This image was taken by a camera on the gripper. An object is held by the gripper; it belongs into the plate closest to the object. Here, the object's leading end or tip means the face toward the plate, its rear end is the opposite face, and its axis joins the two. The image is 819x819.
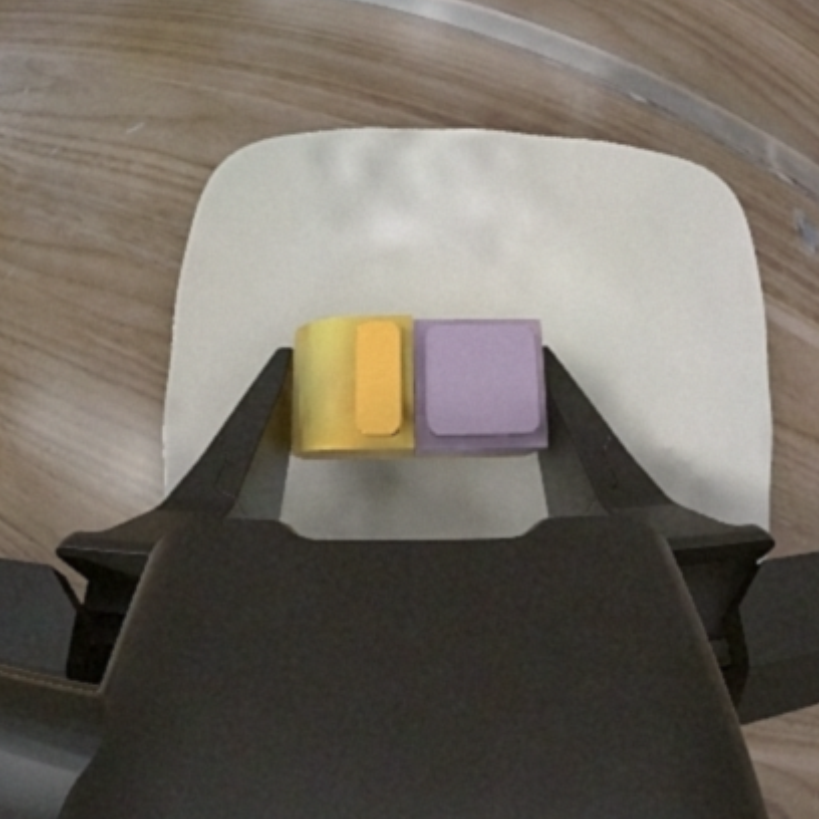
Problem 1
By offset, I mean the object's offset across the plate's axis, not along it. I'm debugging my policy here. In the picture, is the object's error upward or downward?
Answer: Upward
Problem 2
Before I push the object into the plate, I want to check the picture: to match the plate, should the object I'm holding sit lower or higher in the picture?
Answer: lower
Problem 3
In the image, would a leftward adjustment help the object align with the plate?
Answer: No
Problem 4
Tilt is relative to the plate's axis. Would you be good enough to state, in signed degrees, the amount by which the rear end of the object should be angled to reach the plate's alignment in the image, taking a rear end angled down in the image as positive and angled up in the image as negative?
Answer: +4.1°
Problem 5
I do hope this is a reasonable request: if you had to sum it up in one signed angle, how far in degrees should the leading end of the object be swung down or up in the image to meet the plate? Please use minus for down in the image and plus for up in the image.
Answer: +4.1°
